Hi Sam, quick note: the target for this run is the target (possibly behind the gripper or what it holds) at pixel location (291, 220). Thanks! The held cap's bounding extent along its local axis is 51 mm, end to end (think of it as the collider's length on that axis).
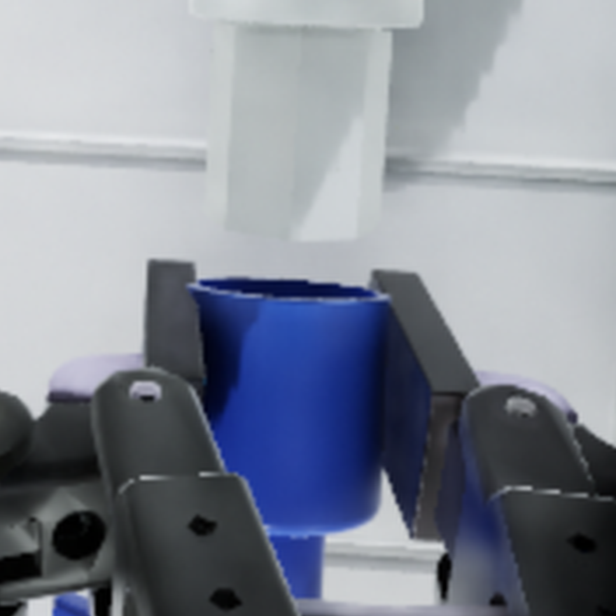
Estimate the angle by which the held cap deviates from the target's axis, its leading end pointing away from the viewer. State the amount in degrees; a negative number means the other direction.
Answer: 10
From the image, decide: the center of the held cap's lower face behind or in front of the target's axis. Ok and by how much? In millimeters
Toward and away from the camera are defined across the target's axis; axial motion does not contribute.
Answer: Unclear from this view: somewhere between 4 mm in front and 6 mm behind. I'd look again from closer, or from another side.
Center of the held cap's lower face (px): (286, 287)
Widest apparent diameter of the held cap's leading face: 207 px
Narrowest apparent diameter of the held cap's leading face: 22 px
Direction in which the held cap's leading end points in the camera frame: [0.05, -1.00, 0.06]
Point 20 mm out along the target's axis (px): (283, 353)
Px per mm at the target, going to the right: 7.0
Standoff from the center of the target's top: 10 mm
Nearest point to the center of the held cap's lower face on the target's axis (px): (287, 287)
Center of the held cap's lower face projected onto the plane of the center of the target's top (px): (290, 220)
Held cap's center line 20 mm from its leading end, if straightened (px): (279, 419)
